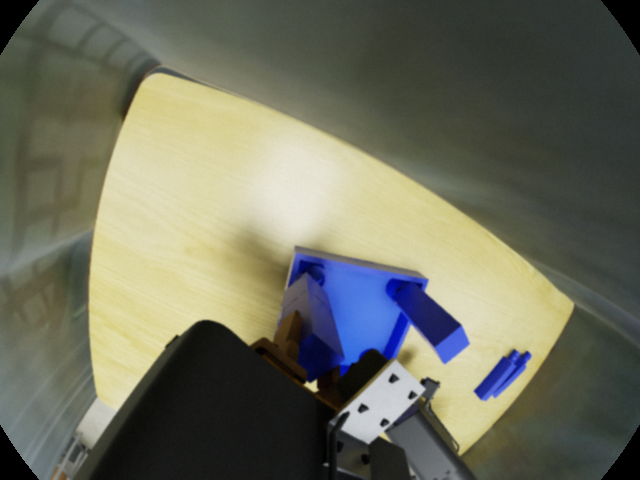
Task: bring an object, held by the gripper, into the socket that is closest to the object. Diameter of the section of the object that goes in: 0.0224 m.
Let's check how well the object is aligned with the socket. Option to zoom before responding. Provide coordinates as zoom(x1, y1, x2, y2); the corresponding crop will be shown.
zoom(260, 240, 360, 340)
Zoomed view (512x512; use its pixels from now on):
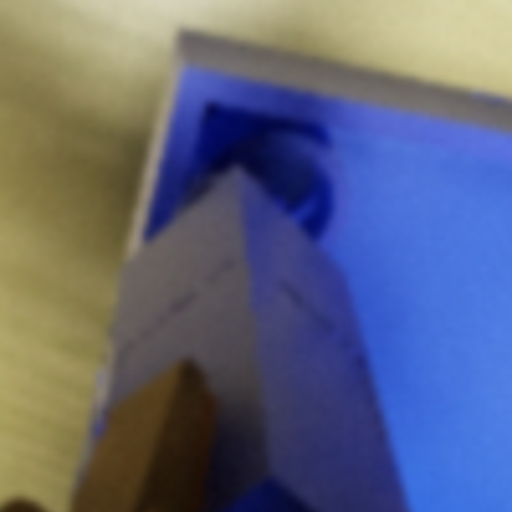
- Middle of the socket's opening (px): [274, 204]
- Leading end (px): [228, 217]
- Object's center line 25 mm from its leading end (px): [233, 270]
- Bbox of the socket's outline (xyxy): [213, 147, 334, 259]
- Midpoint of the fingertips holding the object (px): [259, 488]
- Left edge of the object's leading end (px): [179, 227]
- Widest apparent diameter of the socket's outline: 121 px
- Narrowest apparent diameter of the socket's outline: 109 px
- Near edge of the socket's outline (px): [262, 148]
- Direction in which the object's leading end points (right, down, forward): [-0.09, -0.23, 0.97]
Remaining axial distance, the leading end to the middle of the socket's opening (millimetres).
Unclear from this far: about 0 to 24 mm. A closer look would settle it.
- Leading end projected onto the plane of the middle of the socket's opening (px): [228, 215]
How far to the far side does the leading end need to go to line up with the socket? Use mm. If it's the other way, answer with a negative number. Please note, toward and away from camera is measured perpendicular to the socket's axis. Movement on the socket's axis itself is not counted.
-0.5
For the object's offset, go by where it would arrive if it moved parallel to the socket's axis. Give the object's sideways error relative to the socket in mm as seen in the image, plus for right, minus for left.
-9.6 mm
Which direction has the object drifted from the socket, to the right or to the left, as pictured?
It has drifted to the left.
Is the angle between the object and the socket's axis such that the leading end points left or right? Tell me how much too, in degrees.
2.0° right
